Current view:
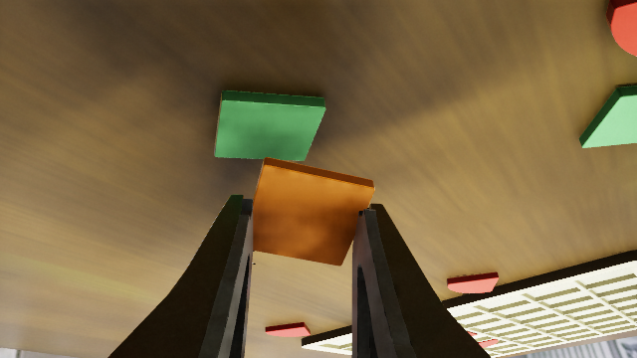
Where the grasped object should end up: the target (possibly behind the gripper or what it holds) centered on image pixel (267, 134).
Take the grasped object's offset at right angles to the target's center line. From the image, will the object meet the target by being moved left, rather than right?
Yes
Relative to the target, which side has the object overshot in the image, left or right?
Right
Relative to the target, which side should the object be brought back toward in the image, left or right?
Left
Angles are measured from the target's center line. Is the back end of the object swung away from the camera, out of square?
No
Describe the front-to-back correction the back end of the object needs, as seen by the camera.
Leaning away from the camera
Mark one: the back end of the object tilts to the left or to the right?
left
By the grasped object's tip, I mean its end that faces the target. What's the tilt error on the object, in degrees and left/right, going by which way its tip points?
4° right
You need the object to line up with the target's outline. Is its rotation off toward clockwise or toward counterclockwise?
It's off toward clockwise.
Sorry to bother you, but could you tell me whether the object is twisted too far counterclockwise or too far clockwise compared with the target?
Clockwise
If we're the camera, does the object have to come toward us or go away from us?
away from us
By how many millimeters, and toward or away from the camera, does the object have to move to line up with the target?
2.1 mm away from the camera.
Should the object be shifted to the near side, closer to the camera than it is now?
No
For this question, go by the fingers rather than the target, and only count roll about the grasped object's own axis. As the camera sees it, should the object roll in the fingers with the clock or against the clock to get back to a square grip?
against the clock
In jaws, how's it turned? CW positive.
+12°
